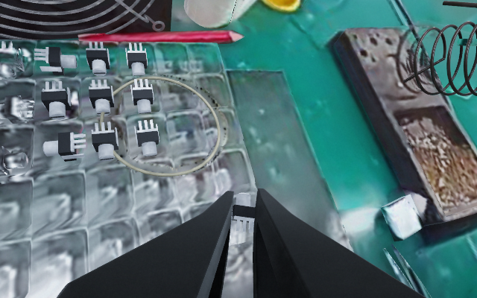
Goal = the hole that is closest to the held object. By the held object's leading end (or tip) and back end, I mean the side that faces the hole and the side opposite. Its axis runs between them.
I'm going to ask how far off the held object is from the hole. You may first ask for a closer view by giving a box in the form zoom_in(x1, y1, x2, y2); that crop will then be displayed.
zoom_in(160, 150, 290, 280)
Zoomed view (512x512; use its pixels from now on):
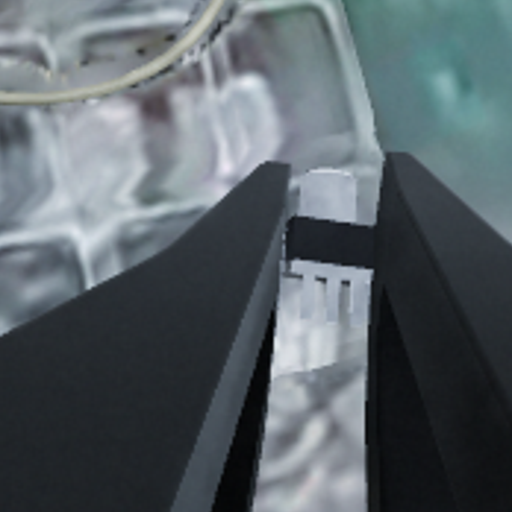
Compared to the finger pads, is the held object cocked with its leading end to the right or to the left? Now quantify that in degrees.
14° left
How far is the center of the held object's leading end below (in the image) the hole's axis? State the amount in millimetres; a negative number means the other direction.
3.3
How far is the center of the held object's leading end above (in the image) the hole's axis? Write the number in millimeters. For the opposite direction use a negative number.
-3.3
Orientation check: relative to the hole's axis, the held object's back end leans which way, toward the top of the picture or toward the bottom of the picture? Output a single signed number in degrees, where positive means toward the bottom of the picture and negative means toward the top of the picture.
1
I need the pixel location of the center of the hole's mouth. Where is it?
(332, 250)
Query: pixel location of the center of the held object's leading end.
(311, 260)
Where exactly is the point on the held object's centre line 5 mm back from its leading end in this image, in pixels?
(324, 251)
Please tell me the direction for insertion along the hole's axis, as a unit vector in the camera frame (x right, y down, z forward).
[-0.27, 0.41, 0.87]
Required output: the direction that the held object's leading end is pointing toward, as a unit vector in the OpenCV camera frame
[-0.27, 0.40, 0.87]
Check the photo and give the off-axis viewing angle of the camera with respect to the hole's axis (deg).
21
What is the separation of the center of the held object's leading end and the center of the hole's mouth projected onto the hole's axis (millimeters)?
9.4
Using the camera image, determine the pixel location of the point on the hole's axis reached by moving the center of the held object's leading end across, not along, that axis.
(356, 233)
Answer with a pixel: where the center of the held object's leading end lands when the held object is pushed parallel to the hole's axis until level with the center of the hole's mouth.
(290, 275)
